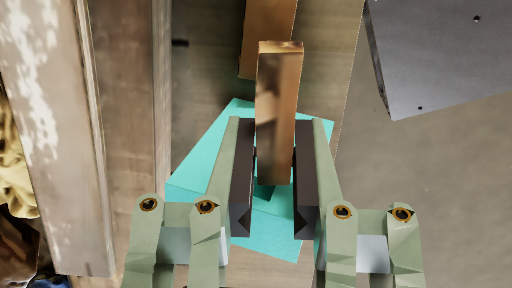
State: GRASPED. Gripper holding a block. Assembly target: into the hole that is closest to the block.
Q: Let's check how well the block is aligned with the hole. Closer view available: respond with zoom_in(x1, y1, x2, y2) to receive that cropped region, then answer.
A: zoom_in(150, 40, 360, 250)
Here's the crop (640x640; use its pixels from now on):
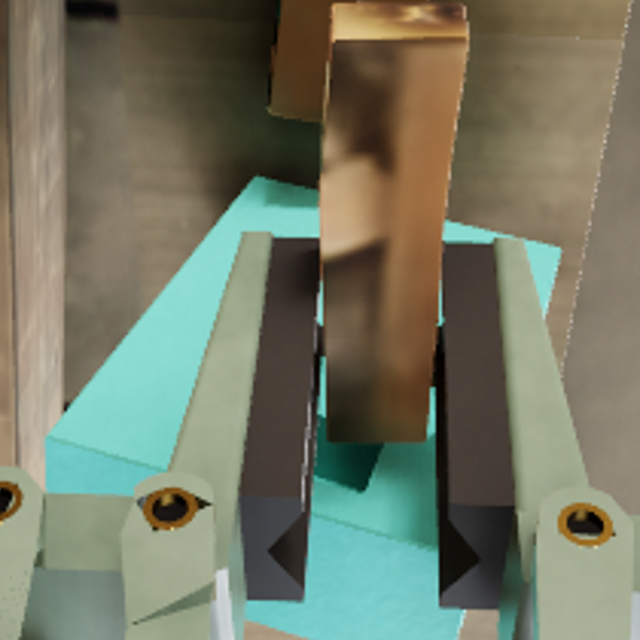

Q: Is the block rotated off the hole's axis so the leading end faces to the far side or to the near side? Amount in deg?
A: far side, 8°

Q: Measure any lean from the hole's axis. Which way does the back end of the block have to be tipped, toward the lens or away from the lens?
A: Away from the lens

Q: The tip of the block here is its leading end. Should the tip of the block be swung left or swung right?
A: It should be swung left.

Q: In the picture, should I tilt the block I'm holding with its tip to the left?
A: Yes

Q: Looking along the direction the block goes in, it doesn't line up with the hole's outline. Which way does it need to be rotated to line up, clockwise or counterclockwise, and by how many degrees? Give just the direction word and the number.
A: clockwise 15

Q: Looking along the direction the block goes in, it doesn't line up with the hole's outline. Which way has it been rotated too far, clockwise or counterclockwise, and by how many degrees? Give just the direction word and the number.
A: counterclockwise 15
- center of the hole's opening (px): (312, 444)
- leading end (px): (375, 422)
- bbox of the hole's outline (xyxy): [232, 399, 389, 494]
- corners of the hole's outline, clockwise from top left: (265, 399), (389, 433), (363, 494), (232, 457)
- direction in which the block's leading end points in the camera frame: [0.00, 0.75, 0.67]
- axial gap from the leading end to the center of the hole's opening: 5.8 mm
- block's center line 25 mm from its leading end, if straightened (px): (396, 294)
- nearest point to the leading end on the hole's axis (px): (316, 417)
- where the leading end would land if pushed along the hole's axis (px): (371, 449)
